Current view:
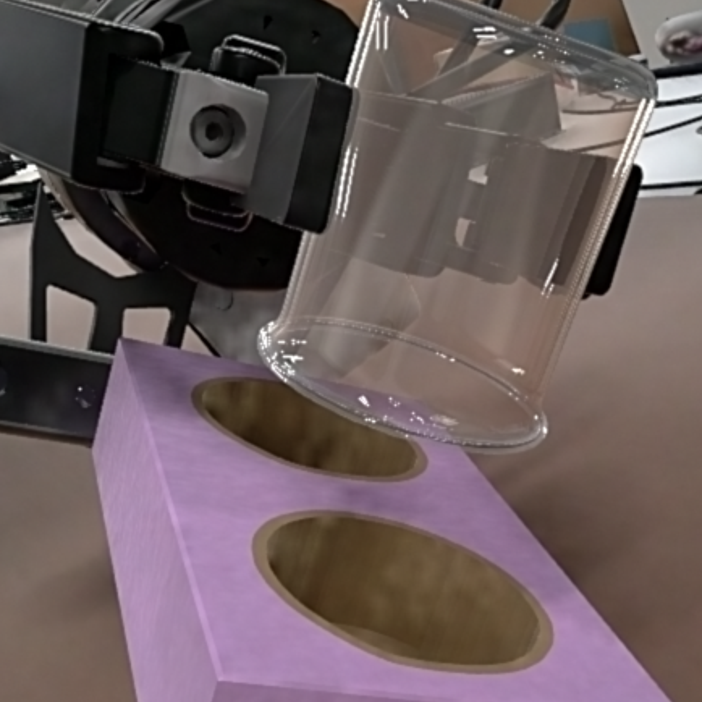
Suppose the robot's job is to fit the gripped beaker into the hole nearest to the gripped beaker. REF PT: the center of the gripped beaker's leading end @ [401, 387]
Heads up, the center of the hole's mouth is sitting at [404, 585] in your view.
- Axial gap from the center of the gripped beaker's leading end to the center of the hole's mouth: 34.1 mm
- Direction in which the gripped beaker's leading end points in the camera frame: [-0.31, 0.87, 0.39]

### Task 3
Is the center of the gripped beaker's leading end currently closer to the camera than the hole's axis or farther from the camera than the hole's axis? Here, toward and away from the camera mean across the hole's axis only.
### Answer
Closer

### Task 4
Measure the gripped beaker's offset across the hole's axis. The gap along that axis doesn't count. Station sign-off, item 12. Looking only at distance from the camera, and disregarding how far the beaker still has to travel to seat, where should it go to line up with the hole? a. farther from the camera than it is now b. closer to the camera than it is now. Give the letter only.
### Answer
a
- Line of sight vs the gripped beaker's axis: 72 degrees
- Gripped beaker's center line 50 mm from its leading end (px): [504, 81]

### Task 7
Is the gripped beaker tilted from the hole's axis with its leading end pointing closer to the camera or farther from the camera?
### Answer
Farther

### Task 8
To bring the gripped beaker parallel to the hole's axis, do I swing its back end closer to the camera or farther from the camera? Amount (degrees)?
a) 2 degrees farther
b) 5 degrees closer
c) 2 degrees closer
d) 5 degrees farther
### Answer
a
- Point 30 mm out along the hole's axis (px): [459, 430]
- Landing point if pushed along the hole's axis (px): [341, 567]

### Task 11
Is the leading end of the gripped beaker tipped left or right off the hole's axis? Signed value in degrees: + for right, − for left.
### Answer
0
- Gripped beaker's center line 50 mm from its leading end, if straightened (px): [504, 81]
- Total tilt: 2 degrees
